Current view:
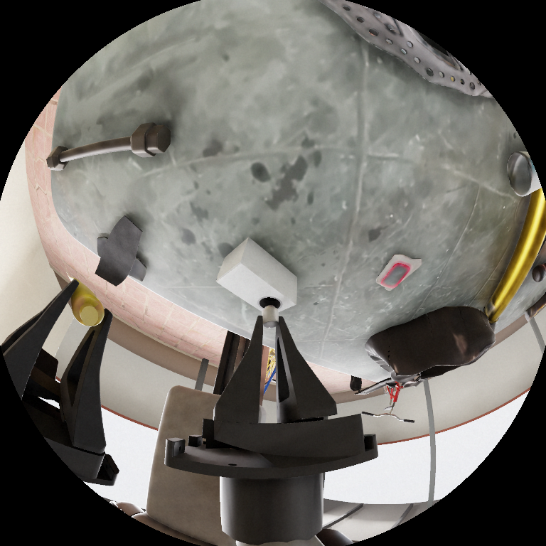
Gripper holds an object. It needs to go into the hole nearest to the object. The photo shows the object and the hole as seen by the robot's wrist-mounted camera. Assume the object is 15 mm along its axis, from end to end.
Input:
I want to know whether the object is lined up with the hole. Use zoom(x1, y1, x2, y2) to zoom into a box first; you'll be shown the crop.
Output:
zoom(220, 270, 320, 370)
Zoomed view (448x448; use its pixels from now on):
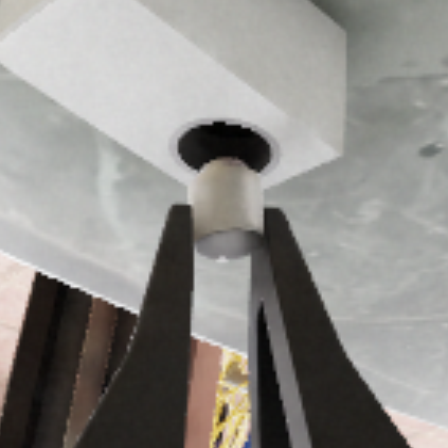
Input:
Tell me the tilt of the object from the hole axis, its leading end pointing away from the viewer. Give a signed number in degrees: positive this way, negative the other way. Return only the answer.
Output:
-1
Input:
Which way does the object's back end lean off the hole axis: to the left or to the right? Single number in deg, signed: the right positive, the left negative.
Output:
11
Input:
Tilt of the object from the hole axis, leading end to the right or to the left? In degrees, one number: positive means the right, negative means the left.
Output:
-11
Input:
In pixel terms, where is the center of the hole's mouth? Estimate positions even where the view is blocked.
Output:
[224, 151]
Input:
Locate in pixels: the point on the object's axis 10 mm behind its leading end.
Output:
[228, 221]
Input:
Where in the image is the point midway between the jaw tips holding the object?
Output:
[222, 221]
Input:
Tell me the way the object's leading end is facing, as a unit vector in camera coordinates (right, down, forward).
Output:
[-0.10, -0.74, 0.67]
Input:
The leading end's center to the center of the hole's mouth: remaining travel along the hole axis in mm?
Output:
3.9 mm
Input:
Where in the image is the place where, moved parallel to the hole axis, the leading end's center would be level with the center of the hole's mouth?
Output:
[225, 150]
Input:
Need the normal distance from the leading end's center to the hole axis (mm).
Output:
0.5
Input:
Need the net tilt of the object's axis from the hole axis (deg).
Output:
11
